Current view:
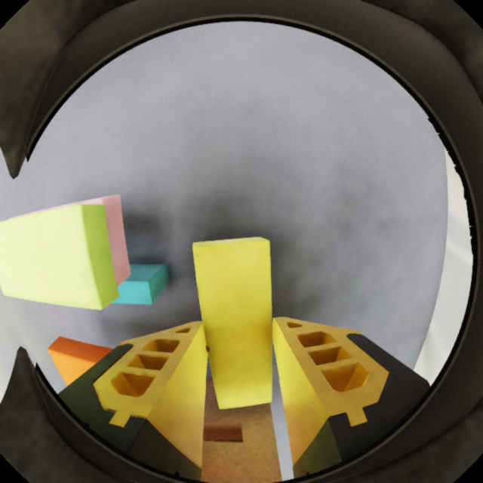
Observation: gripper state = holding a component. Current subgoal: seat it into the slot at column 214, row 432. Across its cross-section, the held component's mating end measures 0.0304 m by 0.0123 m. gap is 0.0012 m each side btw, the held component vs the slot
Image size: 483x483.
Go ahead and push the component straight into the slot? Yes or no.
No. Swing the component's back end 3° toward the camera, pivoting on its leading end. Turn it 9° clockwise, as seen from its back end. Shift the component 19.8 mm left and 10.6 mm toward the camera. Then push it straight in.
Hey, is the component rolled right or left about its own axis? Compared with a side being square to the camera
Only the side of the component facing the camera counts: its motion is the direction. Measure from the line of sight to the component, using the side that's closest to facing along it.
Right
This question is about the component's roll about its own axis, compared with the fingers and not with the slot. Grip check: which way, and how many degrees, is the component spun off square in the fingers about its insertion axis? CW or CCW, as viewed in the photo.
CCW 9°
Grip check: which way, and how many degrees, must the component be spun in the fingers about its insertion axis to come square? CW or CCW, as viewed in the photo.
CW 9°
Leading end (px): (243, 400)
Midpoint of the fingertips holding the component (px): (238, 328)
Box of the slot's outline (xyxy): [187, 421, 242, 441]
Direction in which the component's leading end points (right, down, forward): [0.07, 0.98, 0.16]
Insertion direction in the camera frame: [0.05, 0.98, 0.21]
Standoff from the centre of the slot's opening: 16.2 mm
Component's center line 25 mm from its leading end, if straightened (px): (241, 373)
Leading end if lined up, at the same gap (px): (210, 419)
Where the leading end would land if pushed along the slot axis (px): (244, 414)
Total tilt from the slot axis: 3°
